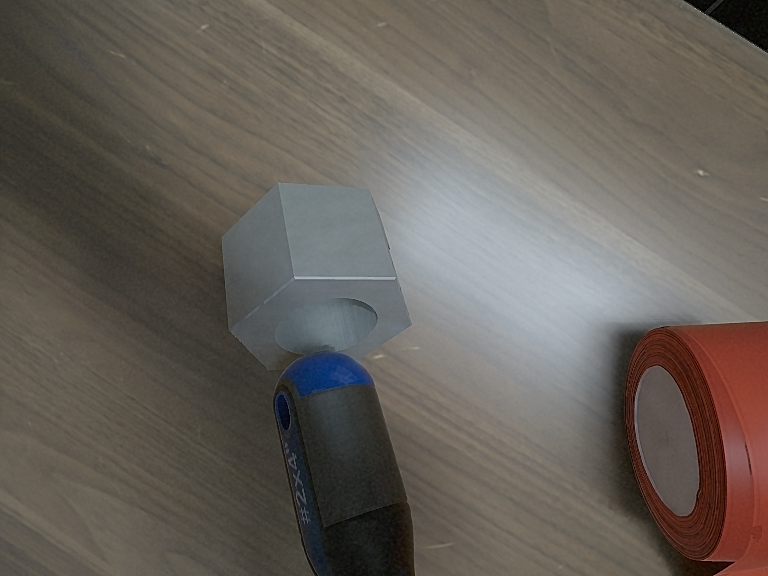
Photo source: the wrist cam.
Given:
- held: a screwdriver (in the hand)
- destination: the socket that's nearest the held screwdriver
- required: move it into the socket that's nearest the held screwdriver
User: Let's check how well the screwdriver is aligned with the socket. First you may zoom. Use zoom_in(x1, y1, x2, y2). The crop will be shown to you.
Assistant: zoom_in(100, 176, 500, 576)
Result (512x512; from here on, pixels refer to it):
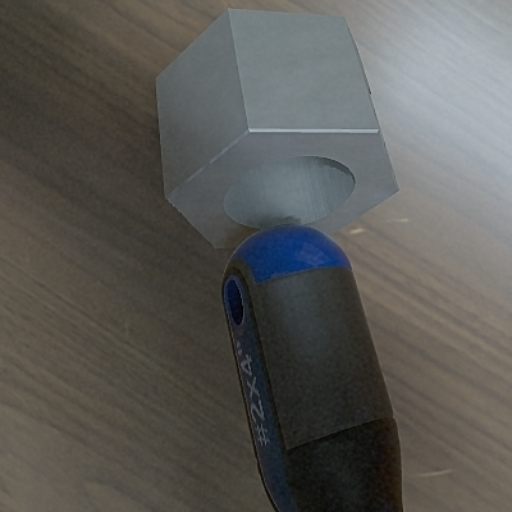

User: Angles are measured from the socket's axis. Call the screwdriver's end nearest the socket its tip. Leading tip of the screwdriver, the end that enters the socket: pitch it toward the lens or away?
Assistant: Away

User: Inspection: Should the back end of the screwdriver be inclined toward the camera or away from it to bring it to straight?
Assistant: The back end should be inclined 10° toward the camera.

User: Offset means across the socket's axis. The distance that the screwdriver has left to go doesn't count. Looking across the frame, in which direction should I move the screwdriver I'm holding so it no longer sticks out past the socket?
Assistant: To the right.

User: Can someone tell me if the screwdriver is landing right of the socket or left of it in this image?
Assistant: It's landing left of it.

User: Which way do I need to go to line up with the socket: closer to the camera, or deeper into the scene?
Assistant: Deeper into the scene.

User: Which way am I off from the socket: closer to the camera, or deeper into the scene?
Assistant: Closer to the camera.

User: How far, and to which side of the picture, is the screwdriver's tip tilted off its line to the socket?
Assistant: 3° to the left
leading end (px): x=274, y=231
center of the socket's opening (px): x=290, y=195
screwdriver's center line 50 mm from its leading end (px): x=323, y=428
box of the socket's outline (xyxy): [222, 156, 354, 229]
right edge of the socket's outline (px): x=355, y=182
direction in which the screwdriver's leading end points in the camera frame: [-0.28, -0.88, 0.39]
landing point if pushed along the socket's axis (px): x=268, y=196
